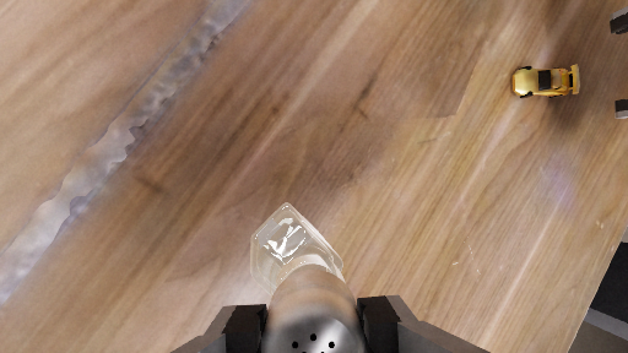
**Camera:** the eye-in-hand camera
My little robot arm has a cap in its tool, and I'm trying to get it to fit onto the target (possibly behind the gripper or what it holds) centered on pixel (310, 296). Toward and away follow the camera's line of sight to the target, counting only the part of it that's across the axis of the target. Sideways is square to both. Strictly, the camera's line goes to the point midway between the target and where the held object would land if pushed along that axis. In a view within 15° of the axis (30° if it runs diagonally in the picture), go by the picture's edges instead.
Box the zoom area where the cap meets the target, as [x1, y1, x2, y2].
[230, 183, 400, 353]
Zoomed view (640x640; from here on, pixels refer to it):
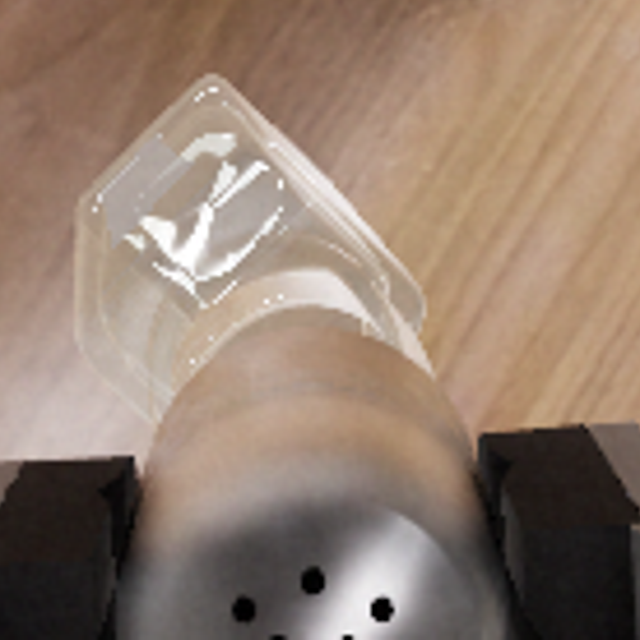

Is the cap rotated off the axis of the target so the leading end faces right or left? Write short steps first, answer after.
Leading end at [311, 491]
10 mm back along its center line: [311, 562]
If it were straight, that would be at [336, 559]
The difference has a component of 24.5 px left
At about 12.0 px/mm, that's 24.5 / 12.0 = 2.0 mm
Its tail end leans asin(2.0 / 10) = 12° that way, so its leading end points right
Answer: right

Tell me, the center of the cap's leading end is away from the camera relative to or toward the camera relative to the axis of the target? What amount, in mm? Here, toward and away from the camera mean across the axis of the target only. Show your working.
Leading end at [311, 491], target at [301, 426]
Gap along the axis ≈ 5.4 mm
Pushed straight on, it lands at [299, 461]
Its miss has a component of 30.3 px away from the camera
Scale that way ≈ 9.15 px/mm
Offset = 30.3 / 9.15 = 3.3 mm
Answer: away, 3.3 mm

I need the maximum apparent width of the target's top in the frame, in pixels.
303 px

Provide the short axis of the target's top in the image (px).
269 px

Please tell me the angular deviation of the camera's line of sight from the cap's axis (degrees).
32°

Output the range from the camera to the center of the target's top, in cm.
10.1 cm

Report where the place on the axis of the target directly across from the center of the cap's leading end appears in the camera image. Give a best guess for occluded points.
[312, 455]

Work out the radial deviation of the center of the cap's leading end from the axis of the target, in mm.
3.6 mm
